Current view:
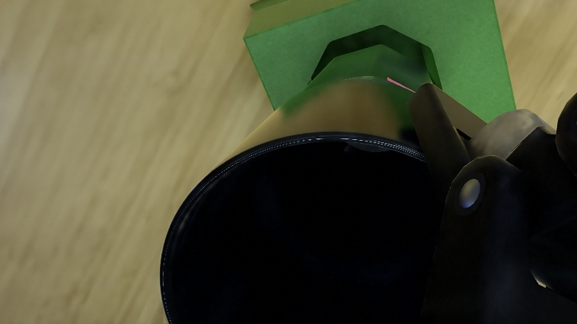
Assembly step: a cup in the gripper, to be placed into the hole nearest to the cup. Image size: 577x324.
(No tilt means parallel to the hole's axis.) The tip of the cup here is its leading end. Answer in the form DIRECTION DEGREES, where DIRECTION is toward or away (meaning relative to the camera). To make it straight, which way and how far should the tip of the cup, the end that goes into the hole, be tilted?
toward 7
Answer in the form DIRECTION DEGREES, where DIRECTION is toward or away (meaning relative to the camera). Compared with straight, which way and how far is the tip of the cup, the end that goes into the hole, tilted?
away 7
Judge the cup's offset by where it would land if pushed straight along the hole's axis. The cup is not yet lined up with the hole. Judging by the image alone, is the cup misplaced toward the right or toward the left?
Toward the left
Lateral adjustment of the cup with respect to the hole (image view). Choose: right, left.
Right
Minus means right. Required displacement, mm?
-1.7 mm
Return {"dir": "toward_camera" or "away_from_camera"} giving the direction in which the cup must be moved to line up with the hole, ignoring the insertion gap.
{"dir": "toward_camera"}
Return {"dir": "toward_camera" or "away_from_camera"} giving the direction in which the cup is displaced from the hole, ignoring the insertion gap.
{"dir": "away_from_camera"}
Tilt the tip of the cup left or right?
Left
